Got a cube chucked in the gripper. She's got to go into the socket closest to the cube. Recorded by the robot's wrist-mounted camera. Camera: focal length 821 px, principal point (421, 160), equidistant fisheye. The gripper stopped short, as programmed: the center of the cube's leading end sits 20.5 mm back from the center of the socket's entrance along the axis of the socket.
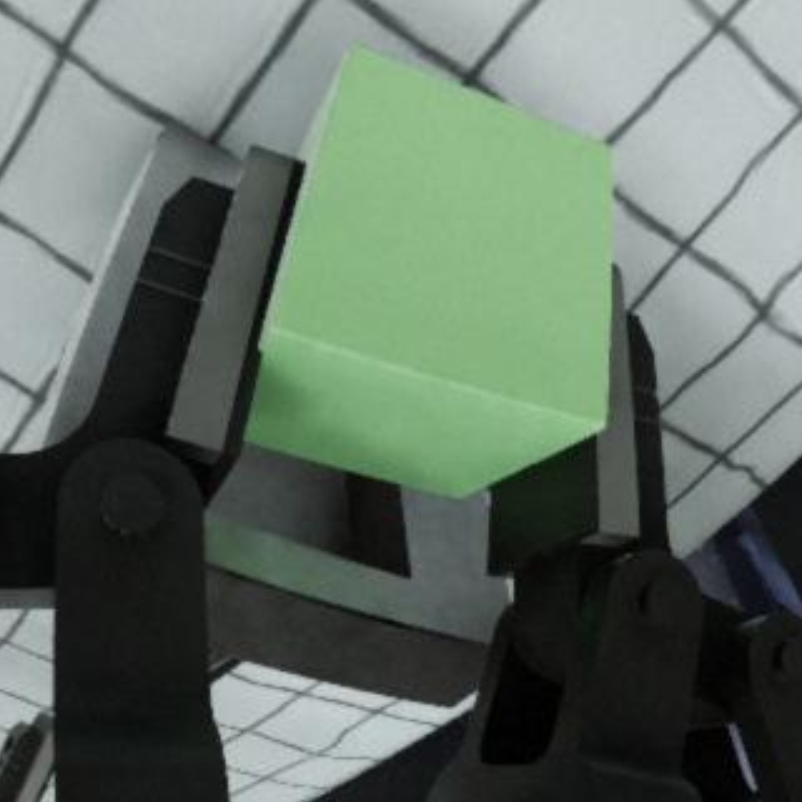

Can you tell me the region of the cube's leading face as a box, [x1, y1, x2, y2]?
[208, 196, 489, 499]

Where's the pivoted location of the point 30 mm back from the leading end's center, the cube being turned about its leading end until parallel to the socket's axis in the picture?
(492, 179)

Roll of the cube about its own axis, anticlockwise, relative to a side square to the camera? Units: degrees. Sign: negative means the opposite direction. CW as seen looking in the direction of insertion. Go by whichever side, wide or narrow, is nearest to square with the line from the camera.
27

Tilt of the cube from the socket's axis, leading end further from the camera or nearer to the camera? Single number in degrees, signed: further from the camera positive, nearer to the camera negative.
32

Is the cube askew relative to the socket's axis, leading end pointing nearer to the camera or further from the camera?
further

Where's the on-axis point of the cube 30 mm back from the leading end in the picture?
(451, 246)

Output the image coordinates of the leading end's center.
(363, 344)

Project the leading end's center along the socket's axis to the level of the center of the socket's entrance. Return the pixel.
(291, 435)

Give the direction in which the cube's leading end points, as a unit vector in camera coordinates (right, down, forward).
[-0.37, 0.54, 0.76]

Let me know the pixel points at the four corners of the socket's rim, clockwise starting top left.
(193, 304), (388, 395), (412, 579), (157, 490)

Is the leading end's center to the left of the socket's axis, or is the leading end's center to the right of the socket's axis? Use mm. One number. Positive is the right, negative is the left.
-0.3

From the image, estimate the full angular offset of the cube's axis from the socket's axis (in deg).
32 degrees
